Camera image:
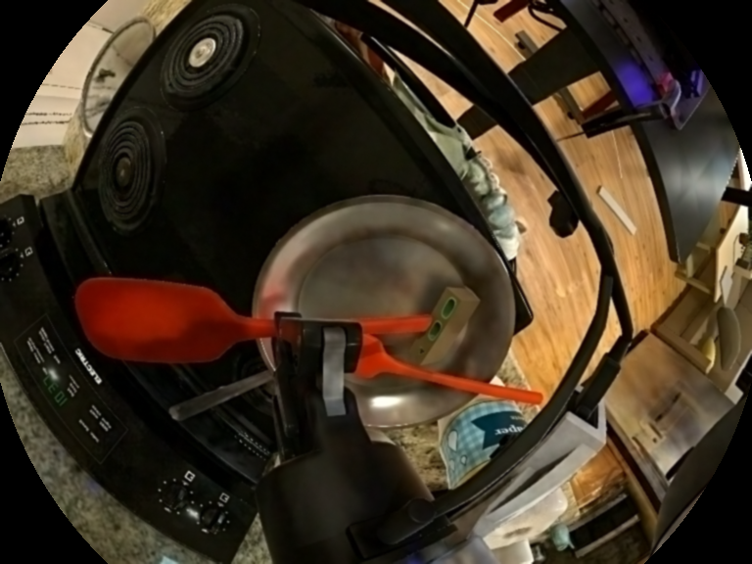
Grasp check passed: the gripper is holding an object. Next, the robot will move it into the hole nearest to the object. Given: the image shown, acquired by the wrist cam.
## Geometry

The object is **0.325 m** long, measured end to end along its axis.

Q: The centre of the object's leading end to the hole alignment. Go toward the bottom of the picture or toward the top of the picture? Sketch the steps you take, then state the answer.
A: Leading end at (429, 322), hole at (434, 330)
Gap along the axis ≈ 9.3 mm
Pushed straight in, it lands at (434, 322)
Its miss has a component of 8.2 px toward the top of the picture
Scale that way ≈ 0.9 px/mm
Offset = 8.2 / 0.9 = 9.1 mm
Answer: down
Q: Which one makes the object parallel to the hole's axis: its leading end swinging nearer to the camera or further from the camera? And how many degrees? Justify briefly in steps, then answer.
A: If it were straight, the object would be seen about 41° from end-on
It's seen about 45° from end-on
Its back end leans 45 - 41 = 4° further from the camera, so its leading end points nearer to the camera
Answer: 4° further
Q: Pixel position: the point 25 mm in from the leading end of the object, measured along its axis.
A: (411, 323)
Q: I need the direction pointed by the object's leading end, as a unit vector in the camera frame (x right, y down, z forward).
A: [0.83, 0.05, 0.55]
